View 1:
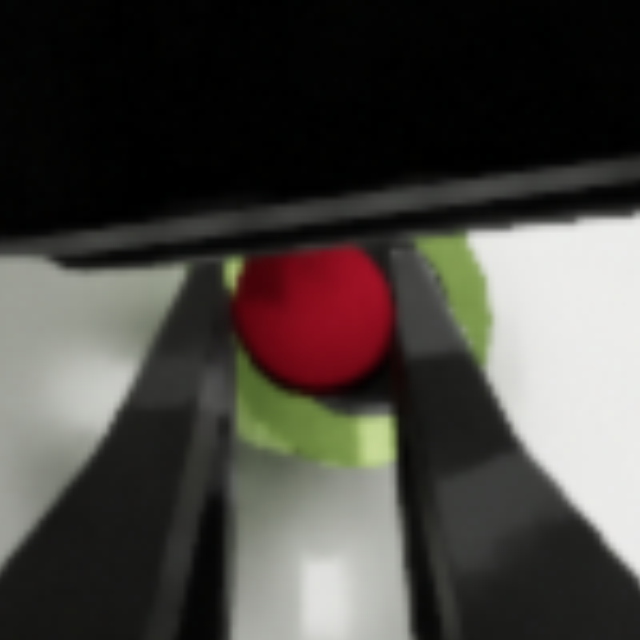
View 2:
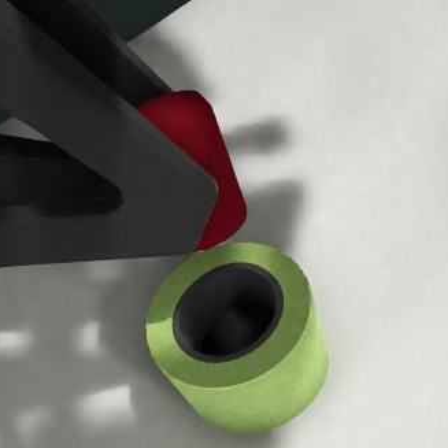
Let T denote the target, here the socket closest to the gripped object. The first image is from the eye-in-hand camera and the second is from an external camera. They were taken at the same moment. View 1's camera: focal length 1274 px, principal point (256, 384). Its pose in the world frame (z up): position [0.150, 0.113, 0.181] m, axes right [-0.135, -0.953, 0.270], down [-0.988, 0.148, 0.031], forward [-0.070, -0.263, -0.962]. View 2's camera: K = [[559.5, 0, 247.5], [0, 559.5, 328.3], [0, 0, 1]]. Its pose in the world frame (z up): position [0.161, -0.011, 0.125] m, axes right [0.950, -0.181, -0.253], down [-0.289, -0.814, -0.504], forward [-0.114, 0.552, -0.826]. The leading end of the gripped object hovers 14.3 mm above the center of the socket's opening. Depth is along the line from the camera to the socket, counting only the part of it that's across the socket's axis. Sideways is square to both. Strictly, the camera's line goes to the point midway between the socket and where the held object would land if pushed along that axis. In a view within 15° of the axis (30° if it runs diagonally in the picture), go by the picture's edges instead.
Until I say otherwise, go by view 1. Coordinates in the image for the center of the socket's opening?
(361, 322)
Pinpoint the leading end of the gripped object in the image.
(312, 318)
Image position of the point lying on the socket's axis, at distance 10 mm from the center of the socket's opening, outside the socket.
(391, 321)
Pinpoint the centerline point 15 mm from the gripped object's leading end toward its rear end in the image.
(322, 316)
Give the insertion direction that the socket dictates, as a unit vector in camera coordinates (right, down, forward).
[-0.27, -0.03, 0.96]
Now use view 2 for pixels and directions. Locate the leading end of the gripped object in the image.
(204, 225)
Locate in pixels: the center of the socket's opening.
(225, 309)
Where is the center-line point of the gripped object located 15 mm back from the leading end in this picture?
(179, 156)
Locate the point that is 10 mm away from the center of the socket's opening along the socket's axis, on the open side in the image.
(211, 282)
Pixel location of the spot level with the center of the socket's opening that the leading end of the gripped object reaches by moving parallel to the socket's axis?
(225, 267)
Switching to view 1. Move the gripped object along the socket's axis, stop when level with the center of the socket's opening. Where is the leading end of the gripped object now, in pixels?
(275, 320)
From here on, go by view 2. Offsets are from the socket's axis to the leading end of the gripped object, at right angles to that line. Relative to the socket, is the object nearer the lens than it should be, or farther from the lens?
Farther
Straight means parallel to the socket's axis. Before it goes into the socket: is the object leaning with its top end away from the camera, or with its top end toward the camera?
away
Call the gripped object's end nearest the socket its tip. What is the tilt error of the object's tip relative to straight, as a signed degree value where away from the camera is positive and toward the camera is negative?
-14°
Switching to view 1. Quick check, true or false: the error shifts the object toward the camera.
True
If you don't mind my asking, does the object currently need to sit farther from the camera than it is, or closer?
farther
